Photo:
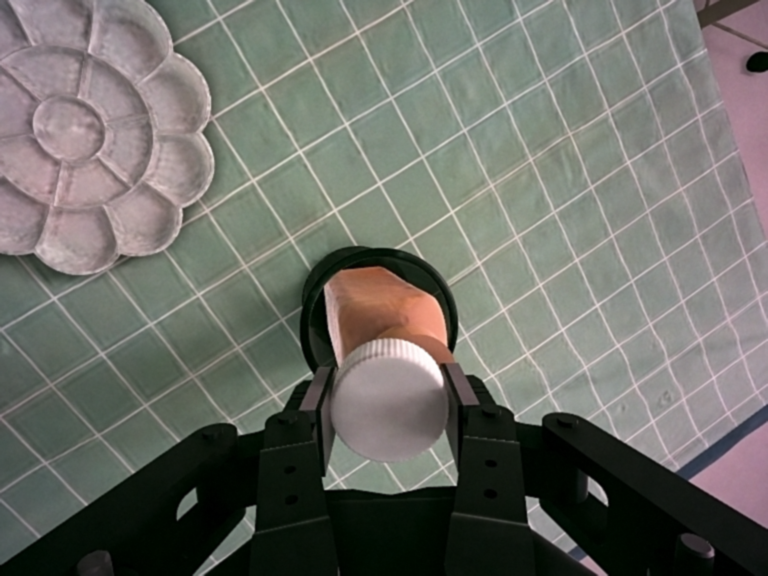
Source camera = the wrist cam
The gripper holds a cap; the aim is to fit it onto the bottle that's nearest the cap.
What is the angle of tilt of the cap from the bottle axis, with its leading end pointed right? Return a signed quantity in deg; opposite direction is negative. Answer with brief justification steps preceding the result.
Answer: Leading end at (388, 390)
10 mm back along its center line: (389, 403)
If it were straight, that would be at (395, 401)
The difference has a component of 5.8 px left
At about 2.81 px/mm, that's 5.8 / 2.81 = 2.1 mm
Its rear end leans asin(2.1 / 10) = 12° that way, so its leading end points right
Answer: 12
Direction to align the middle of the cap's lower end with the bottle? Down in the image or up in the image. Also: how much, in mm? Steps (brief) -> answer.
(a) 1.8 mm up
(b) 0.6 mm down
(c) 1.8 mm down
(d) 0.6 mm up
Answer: Leading end at (388, 390), bottle at (414, 377)
Gap along the axis ≈ 6.0 mm
Pushed straight on, it lands at (385, 383)
Its miss has a component of 4.4 px down in the image
Scale that way ≈ 2.43 px/mm
Offset = 4.4 / 2.43 = 1.8 mm
Answer: a
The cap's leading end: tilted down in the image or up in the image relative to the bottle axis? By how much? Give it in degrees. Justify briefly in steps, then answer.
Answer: Leading end at (388, 390)
10 mm back along its center line: (389, 403)
If it were straight, that would be at (395, 401)
The difference has a component of 1.0 px down in the image
At about 2.7 px/mm, that's 1.0 / 2.7 = 0.4 mm
Its rear end leans asin(0.4 / 10) = 2° that way, so its leading end points up in the image
Answer: Up, 2 degrees
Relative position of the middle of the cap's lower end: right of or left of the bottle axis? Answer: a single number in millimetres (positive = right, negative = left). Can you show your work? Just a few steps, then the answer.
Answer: Leading end at (388, 390), bottle at (414, 377)
Gap along the axis ≈ 6.0 mm
Pushed straight on, it lands at (385, 383)
Its miss has a component of 29.4 px left
Scale that way ≈ 2.5 px/mm
Offset = 29.4 / 2.5 = 11.8 mm
Answer: -11.8
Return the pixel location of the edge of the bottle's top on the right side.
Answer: (456, 373)
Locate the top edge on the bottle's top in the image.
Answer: (415, 333)
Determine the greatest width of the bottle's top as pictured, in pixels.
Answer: 89 px
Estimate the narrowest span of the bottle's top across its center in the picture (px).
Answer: 80 px
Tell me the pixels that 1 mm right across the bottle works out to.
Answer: 2.5
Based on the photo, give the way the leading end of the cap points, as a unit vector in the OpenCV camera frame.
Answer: [0.00, -0.20, 0.98]
